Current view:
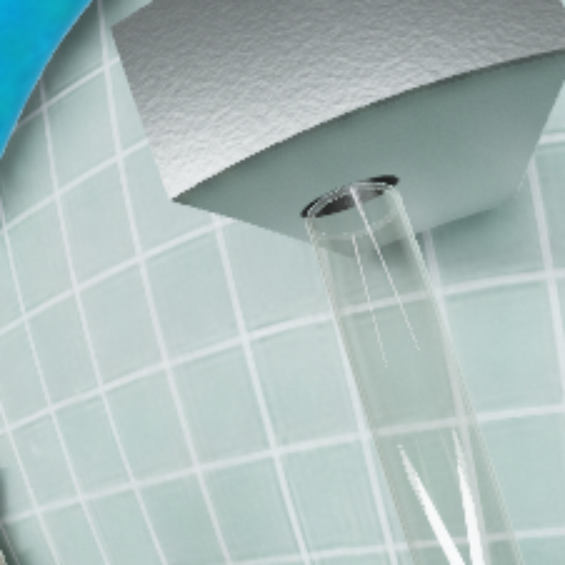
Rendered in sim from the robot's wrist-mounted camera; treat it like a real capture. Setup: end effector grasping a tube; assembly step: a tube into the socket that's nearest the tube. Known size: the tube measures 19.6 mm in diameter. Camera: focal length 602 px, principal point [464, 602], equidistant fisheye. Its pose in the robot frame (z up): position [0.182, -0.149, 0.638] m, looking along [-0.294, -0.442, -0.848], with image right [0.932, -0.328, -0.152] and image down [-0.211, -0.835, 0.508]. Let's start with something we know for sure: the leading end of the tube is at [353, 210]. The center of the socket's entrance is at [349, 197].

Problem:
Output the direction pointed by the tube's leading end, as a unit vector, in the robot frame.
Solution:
[-0.05, 0.94, -0.33]
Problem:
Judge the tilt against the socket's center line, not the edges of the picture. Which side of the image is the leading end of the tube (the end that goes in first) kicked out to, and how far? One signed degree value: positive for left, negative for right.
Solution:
-2.3°
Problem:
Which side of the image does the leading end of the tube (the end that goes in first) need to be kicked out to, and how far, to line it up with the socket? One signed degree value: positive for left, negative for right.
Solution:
2.3°
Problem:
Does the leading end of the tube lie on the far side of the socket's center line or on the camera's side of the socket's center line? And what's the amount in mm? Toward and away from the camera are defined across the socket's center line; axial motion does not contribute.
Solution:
Unclear from this view: somewhere between 4 mm to the camera's side and 6 mm to the far side. I'd look again from closer, or from another side.
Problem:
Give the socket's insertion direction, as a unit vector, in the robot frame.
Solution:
[0.00, 1.00, 0.00]
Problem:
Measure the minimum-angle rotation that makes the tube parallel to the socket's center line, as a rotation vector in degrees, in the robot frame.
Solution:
[19, 0, -3]
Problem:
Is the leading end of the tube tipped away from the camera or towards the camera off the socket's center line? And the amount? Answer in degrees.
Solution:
Away, 19.3°
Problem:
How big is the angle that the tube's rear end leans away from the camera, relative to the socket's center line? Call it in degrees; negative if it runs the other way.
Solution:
-19.3
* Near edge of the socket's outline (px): [345, 185]
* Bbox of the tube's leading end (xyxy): [304, 180, 400, 236]
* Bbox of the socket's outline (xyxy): [300, 175, 398, 218]
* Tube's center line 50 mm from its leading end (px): [428, 439]
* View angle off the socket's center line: 76.3°
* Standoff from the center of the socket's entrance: 3 mm
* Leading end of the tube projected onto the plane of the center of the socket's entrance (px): [347, 196]
